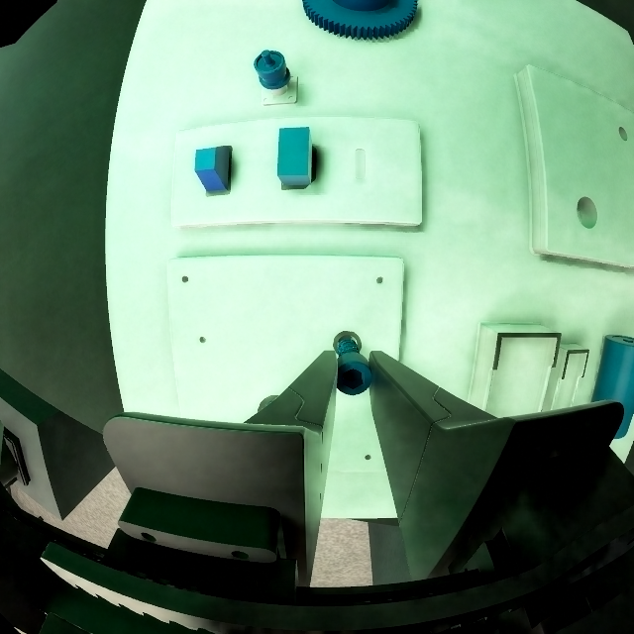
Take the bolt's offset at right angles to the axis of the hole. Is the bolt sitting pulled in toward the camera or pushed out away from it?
Pulled in toward the camera, 2 mm.

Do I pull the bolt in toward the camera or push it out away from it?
Push it out away from the camera, 2 mm.

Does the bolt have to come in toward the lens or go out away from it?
out

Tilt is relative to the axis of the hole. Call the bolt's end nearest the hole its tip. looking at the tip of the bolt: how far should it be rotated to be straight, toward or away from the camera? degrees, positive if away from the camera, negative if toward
+6°

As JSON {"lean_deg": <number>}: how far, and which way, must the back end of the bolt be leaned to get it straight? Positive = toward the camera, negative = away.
{"lean_deg": 6}
